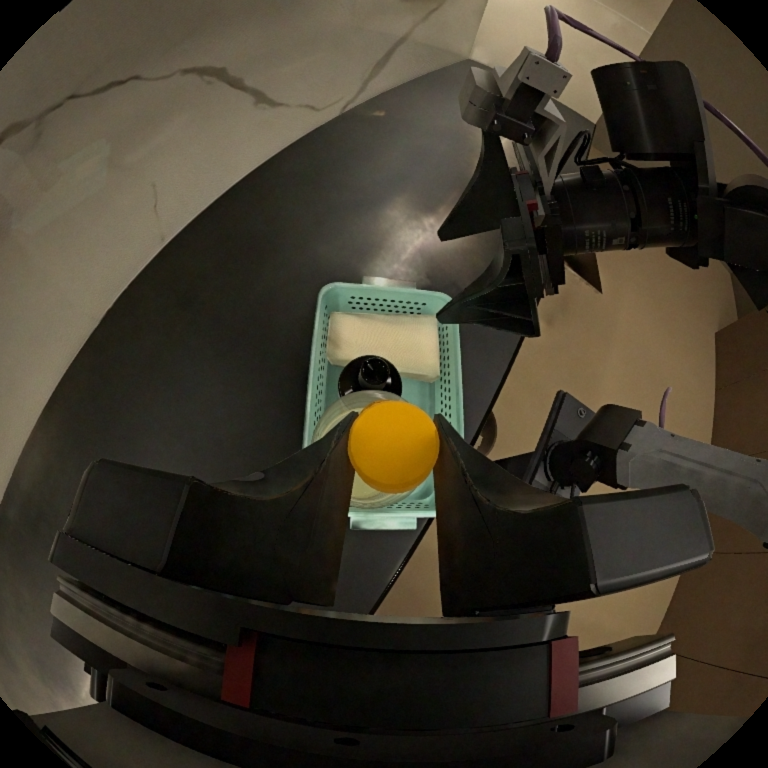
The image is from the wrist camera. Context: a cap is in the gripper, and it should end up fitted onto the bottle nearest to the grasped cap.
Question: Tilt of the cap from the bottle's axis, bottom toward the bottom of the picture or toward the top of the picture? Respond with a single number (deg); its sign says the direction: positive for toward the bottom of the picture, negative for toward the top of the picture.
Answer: +7.9
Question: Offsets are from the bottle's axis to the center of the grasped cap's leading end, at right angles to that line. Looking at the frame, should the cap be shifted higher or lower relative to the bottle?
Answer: Higher
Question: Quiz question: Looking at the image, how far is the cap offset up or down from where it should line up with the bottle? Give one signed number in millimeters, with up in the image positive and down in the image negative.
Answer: -14.0 mm
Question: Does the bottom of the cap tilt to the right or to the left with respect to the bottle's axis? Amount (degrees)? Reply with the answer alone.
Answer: right, 9.9°
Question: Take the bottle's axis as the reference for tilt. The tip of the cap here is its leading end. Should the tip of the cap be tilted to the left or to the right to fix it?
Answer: The tip should be tilted to the left.
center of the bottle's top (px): (388, 427)
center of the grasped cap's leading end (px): (393, 452)
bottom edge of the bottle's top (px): (388, 457)
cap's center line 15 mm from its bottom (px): (393, 442)
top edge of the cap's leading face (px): (393, 413)
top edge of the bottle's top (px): (388, 399)
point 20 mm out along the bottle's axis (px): (395, 419)
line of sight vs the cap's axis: 13.9°
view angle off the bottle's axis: 13.2°
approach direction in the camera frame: [-0.13, 0.30, 0.95]
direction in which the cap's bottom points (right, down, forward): [0.04, 0.43, 0.90]
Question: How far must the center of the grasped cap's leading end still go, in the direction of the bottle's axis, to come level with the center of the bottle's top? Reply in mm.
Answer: Can't tell exactly from nearly end-on: probably 18 to 35 mm. A look from the side would settle it.
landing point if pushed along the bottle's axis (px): (385, 457)
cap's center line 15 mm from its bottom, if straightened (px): (400, 448)
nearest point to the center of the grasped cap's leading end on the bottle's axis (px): (397, 417)
